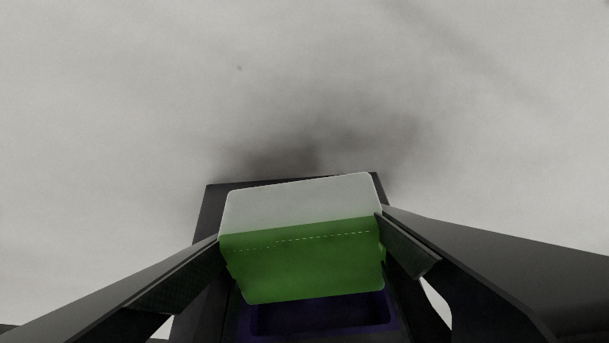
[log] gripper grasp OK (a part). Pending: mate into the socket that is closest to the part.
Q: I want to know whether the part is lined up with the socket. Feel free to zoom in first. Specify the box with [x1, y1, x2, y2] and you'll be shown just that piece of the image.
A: [170, 103, 410, 343]
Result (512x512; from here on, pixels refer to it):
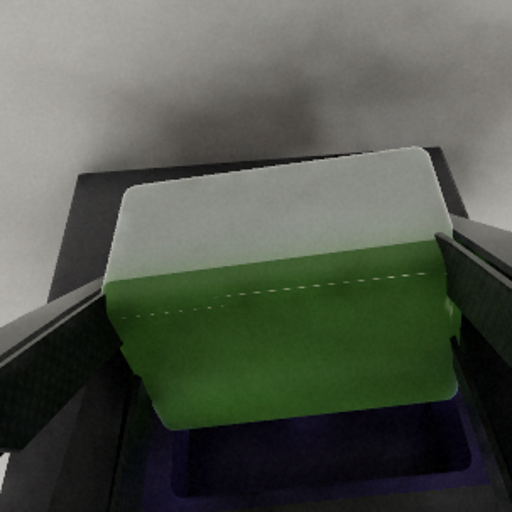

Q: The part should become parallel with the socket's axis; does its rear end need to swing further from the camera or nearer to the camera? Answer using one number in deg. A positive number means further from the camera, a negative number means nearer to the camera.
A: -1.0

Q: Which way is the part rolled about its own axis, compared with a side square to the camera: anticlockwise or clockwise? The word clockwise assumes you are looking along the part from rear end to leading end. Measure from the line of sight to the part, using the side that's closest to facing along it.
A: Clockwise

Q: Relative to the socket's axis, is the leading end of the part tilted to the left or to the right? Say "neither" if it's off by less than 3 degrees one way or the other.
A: Right

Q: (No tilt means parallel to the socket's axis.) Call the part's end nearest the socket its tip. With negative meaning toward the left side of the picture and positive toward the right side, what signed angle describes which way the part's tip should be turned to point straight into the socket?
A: -6.9°

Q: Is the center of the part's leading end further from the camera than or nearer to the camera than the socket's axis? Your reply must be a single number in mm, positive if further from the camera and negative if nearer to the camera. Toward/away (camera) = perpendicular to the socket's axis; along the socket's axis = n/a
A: +6.8

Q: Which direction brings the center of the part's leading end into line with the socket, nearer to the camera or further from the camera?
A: Nearer

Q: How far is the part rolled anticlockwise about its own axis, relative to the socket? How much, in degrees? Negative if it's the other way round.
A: -2.3

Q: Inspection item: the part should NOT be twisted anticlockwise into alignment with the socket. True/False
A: False

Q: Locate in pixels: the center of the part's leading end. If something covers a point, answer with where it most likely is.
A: (305, 353)

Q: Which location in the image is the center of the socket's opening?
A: (315, 407)

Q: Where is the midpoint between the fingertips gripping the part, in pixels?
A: (290, 285)

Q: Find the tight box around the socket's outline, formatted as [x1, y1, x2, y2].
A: [169, 331, 475, 499]

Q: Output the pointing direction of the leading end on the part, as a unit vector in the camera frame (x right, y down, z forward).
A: [0.15, 0.76, 0.64]

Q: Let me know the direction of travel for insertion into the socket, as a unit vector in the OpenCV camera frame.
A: [0.03, 0.75, 0.66]

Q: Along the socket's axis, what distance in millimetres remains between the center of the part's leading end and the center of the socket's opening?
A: 7.6 mm

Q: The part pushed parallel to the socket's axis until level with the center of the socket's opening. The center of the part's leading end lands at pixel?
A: (305, 373)

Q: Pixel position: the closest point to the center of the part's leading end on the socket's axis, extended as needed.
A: (315, 387)

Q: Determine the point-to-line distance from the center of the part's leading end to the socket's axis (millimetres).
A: 7.0
